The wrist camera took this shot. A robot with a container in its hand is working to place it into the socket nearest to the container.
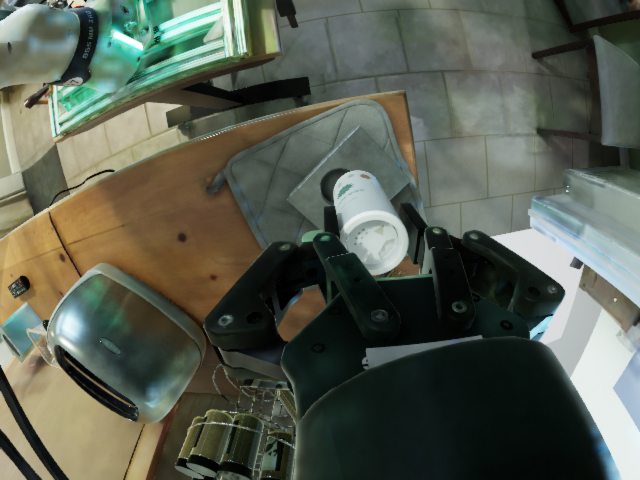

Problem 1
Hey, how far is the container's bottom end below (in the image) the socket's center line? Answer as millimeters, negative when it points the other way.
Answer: -12.7

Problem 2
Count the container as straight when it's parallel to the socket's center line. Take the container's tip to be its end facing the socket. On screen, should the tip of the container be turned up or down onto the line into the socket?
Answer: down

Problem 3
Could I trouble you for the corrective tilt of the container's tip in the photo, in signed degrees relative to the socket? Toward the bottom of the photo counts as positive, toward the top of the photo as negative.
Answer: +5.2°
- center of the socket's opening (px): (340, 188)
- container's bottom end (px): (357, 193)
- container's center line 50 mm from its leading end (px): (364, 217)
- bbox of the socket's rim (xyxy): [319, 168, 360, 207]
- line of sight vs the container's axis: 20.5°
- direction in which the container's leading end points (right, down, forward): [0.02, -0.49, 0.87]

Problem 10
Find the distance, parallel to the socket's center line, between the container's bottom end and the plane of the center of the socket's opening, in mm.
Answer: Unclear when looking along the axis: roughly 66 to 98 mm. A side view would help.
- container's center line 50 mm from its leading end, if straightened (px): (364, 211)
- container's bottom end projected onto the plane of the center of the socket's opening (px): (351, 177)
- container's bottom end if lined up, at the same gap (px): (342, 207)
